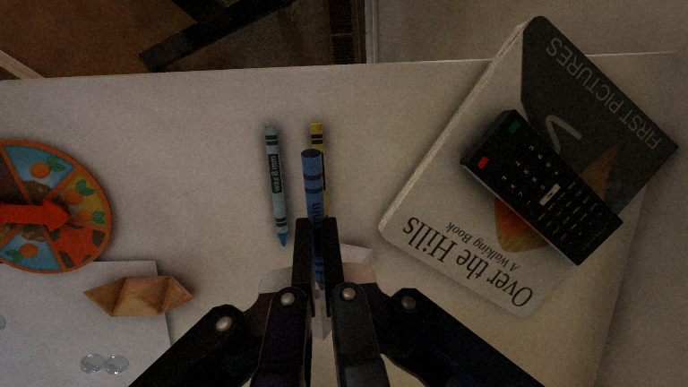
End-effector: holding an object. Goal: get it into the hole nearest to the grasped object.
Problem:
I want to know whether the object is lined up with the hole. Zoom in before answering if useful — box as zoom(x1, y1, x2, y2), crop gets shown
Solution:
zoom(300, 230, 400, 330)
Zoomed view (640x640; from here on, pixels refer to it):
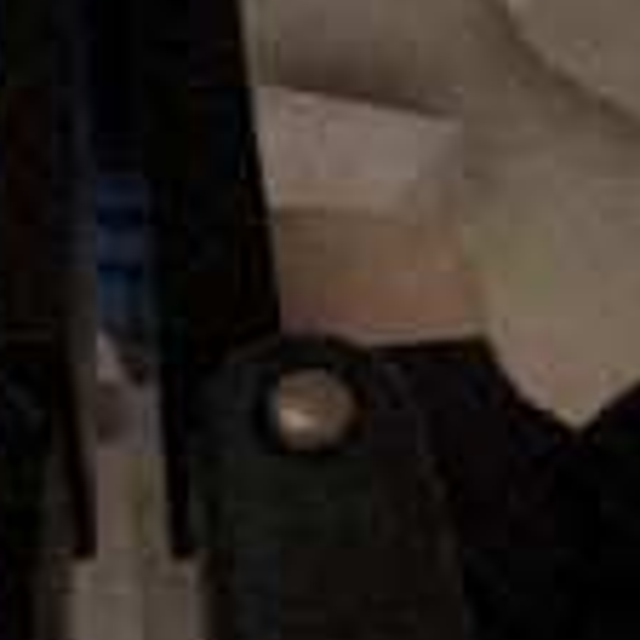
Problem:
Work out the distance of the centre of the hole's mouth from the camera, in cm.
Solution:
16.5 cm
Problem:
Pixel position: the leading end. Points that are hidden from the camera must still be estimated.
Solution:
(141, 377)
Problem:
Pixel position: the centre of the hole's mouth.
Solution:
(90, 414)
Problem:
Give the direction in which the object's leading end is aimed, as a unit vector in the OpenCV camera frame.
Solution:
[0.01, 0.82, 0.57]
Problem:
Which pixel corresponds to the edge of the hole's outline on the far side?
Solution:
(88, 383)
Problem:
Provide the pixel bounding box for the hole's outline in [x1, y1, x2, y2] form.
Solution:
[39, 382, 141, 447]
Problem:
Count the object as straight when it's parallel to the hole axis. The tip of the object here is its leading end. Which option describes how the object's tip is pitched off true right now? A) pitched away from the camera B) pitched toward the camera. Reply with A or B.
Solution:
A
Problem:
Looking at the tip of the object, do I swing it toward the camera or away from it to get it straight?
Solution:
Toward
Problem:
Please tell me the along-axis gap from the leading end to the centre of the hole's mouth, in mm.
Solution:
2.8 mm
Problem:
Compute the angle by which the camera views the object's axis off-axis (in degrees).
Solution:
36.0 degrees
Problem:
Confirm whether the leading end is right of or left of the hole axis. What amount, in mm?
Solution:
Right, 4.9 mm
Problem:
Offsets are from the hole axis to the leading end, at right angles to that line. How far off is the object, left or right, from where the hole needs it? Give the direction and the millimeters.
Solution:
4.9 mm right
